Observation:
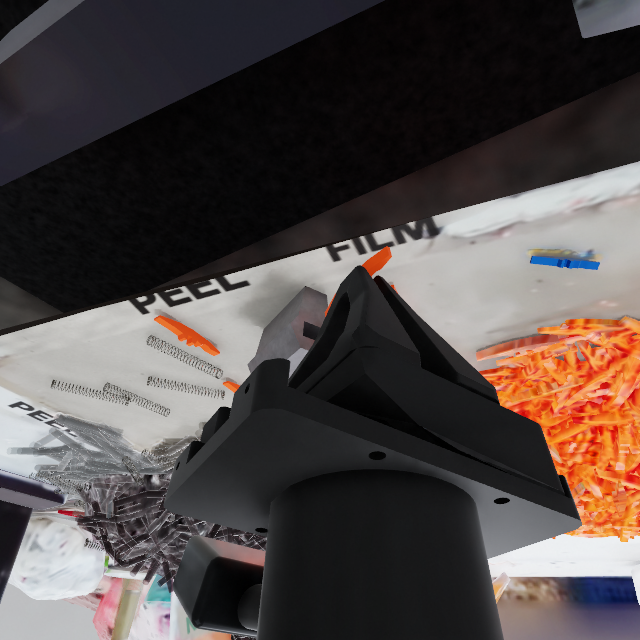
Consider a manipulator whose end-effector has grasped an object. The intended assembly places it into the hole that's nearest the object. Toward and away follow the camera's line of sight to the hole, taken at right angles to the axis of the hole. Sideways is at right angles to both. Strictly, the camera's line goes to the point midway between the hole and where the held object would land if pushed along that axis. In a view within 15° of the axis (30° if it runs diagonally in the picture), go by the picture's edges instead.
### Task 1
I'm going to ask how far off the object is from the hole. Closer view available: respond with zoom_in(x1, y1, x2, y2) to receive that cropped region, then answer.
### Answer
zoom_in(260, 290, 360, 390)
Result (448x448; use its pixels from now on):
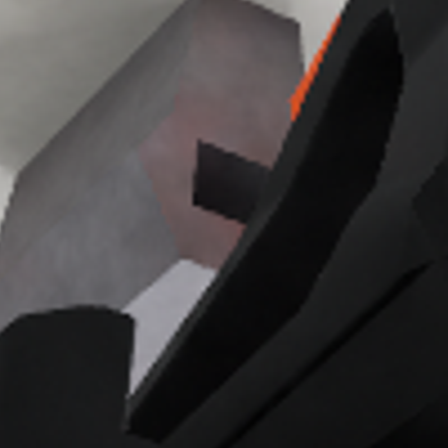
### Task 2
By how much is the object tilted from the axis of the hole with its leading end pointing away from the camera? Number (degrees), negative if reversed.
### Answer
-5
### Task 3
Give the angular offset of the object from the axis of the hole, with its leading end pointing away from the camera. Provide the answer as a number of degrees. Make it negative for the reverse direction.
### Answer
-5
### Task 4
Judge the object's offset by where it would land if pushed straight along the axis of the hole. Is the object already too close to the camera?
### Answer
Yes
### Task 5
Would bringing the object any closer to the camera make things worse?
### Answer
Yes
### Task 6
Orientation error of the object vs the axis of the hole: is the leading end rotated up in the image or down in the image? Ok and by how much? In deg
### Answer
down, 3°
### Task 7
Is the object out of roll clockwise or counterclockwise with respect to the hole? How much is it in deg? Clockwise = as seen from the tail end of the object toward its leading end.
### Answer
counterclockwise, 5°
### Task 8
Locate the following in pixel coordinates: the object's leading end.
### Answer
(297, 122)
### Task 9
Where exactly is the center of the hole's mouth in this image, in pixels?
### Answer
(241, 189)
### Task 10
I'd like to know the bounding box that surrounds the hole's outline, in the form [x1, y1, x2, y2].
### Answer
[192, 139, 288, 240]
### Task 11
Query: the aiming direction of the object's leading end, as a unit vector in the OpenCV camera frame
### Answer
[-0.54, 0.55, 0.64]
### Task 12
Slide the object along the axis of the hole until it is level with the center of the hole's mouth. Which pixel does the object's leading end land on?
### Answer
(211, 198)
